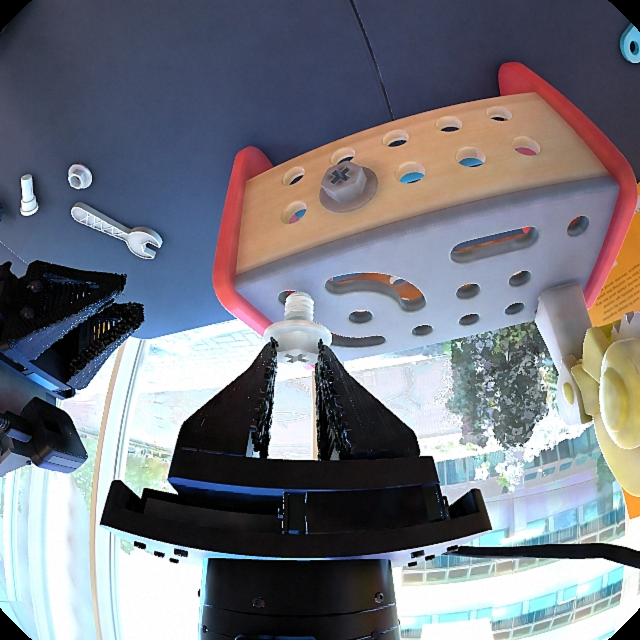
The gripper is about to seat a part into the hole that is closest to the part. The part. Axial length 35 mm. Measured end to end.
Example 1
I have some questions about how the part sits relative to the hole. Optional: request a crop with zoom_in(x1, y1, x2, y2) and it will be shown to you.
zoom_in(210, 230, 370, 390)
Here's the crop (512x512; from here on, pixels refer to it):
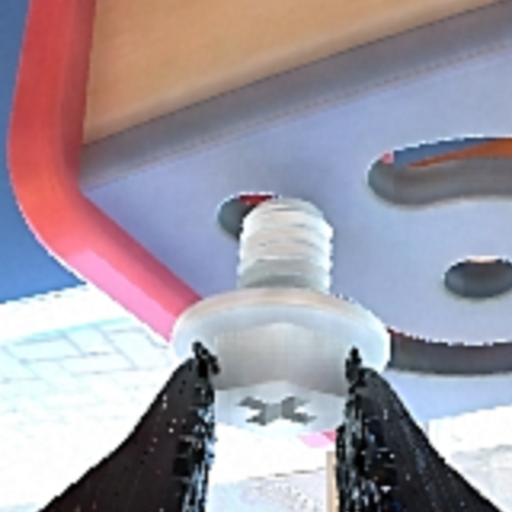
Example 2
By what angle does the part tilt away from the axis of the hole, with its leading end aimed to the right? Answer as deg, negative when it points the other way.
0
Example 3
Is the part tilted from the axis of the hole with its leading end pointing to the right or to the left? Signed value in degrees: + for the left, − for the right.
0
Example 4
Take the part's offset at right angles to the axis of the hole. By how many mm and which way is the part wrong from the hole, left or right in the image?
4.3 mm right
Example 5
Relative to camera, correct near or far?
Far
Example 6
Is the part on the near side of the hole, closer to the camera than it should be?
Yes
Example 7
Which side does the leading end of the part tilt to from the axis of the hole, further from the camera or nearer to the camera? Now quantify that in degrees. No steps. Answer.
1° nearer
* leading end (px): (284, 219)
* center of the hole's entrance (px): (259, 220)
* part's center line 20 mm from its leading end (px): (279, 323)
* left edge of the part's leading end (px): (244, 217)
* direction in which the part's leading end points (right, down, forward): [0.01, -0.86, 0.51]
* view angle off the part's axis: 56°
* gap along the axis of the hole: 6.8 mm
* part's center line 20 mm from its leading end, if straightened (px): (279, 322)
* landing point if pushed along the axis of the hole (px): (286, 187)
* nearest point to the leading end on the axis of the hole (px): (257, 251)
